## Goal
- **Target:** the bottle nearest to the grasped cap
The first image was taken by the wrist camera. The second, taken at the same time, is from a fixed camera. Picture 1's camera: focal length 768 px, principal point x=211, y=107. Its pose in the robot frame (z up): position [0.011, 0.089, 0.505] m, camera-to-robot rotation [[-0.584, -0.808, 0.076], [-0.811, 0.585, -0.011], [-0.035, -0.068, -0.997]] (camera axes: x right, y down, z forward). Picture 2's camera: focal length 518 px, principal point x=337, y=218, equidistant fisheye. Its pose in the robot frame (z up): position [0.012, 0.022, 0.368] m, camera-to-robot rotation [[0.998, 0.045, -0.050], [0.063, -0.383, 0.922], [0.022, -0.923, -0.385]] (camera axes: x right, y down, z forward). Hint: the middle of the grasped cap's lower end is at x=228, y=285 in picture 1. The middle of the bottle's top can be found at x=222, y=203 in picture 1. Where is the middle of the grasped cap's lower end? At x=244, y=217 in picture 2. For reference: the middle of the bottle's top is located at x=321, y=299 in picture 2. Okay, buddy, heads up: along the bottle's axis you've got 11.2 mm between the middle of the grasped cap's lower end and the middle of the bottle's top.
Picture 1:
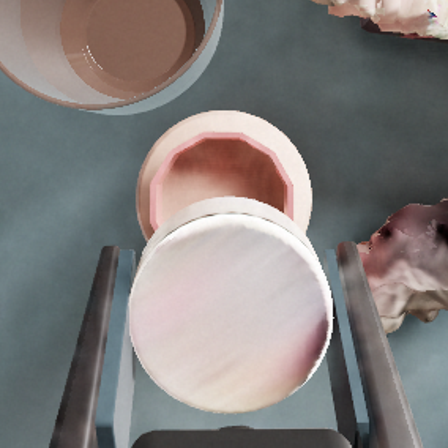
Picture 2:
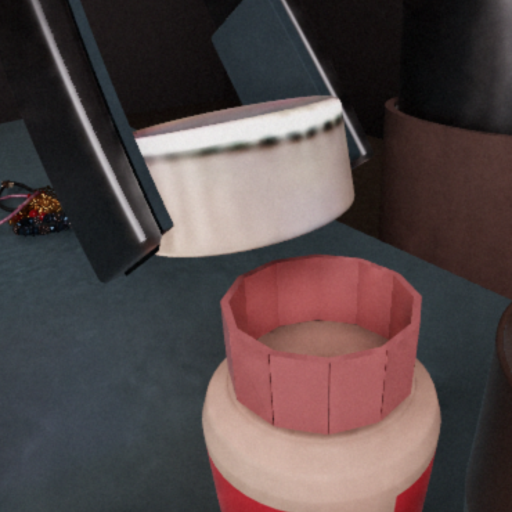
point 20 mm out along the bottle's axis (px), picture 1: x=220, y=208
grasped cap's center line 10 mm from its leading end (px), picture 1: x=229, y=302
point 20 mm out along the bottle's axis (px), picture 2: x=323, y=191
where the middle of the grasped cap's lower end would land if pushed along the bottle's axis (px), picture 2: x=247, y=271
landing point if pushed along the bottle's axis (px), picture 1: x=229, y=277

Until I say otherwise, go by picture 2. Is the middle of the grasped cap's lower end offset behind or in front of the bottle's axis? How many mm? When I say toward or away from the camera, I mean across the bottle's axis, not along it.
11.2 mm behind

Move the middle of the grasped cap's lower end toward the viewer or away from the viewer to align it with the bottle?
toward

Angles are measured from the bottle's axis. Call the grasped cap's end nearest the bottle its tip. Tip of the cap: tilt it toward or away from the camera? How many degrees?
Away, 7°

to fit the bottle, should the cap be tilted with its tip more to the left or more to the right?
left
